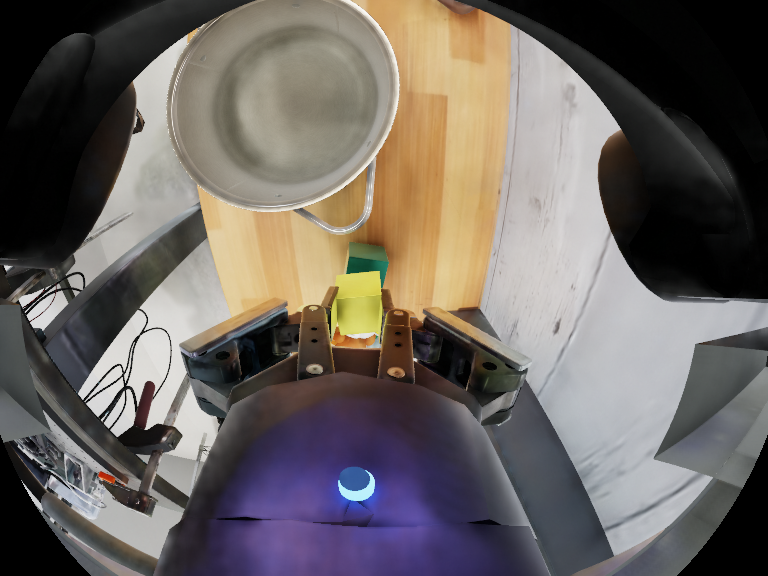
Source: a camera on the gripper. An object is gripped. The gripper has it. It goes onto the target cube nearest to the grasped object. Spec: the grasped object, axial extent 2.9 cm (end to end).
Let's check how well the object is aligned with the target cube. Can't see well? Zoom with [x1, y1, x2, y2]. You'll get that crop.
[300, 220, 410, 330]
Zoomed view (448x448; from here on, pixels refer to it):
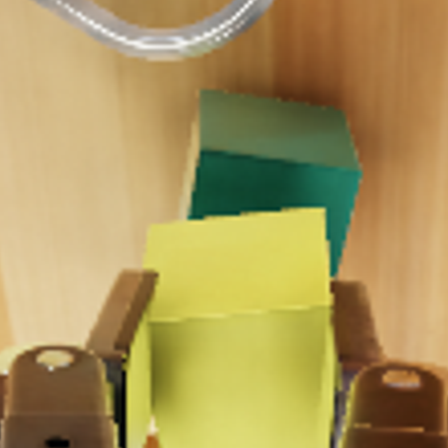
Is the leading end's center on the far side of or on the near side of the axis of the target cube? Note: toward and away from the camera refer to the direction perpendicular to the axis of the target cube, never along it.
Far side
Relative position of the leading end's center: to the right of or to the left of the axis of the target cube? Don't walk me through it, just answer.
Left
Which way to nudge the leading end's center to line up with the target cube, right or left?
Right
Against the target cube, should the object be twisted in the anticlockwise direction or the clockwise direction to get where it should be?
clockwise
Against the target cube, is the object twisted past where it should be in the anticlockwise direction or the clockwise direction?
anticlockwise
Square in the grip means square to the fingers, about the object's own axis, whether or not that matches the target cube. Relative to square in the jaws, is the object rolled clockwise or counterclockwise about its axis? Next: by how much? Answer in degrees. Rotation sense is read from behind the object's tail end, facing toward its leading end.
10° counterclockwise
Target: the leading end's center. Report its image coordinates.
x=246, y=287
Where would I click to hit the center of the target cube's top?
x=267, y=232
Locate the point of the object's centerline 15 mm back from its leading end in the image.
x=244, y=338
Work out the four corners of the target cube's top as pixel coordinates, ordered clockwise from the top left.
x=198, y=147, x=364, y=171, x=330, y=310, x=174, y=291
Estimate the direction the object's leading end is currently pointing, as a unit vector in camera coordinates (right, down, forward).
[-0.05, -0.54, 0.84]
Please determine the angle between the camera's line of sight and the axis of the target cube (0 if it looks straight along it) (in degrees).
29
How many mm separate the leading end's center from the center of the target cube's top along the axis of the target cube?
14.1 mm
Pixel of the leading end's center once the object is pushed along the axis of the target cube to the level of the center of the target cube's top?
x=243, y=246
